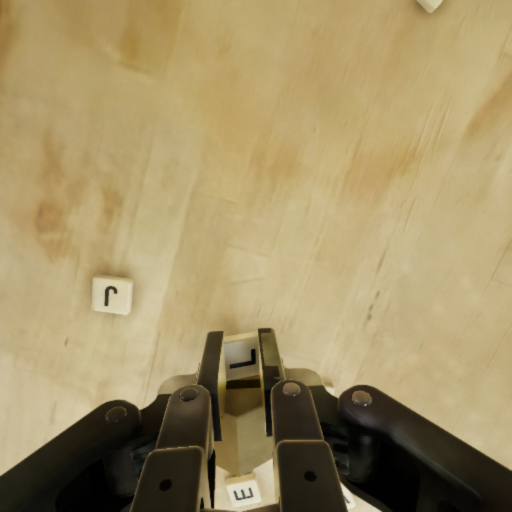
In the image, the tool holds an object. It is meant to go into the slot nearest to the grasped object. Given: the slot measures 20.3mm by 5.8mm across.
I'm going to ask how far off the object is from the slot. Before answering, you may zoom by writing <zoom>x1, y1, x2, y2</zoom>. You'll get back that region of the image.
<zoom>180, 320, 280, 420</zoom>
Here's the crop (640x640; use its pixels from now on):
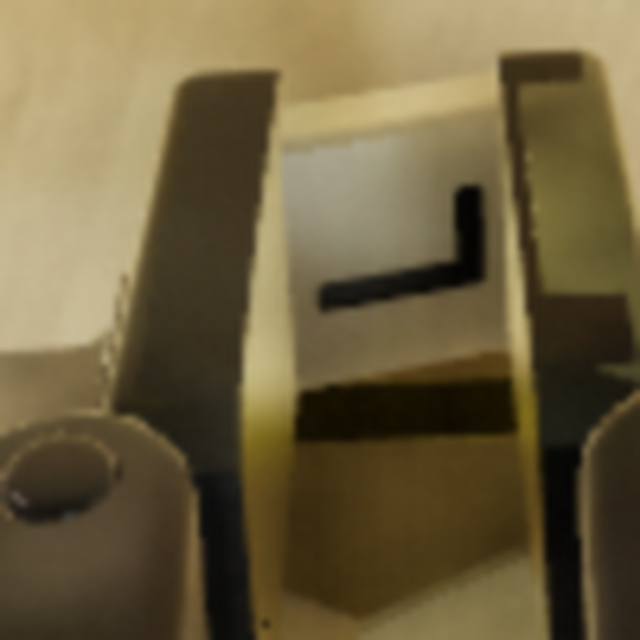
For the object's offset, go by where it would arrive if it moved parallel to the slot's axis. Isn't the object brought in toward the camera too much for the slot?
No
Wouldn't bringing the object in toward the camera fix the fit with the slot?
Yes
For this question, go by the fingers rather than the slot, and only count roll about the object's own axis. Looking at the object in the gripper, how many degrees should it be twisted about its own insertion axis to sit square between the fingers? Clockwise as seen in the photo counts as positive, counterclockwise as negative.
14°
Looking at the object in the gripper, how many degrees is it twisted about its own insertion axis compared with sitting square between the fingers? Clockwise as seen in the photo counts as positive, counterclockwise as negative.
-14°
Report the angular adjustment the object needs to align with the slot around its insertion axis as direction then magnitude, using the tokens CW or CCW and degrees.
CW 14
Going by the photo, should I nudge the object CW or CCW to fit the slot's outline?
Nudge it 14° CW.
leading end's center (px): [404, 355]
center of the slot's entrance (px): [370, 411]
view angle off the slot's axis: 54°
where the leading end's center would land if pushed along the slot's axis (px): [405, 374]
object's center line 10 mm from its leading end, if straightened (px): [397, 224]
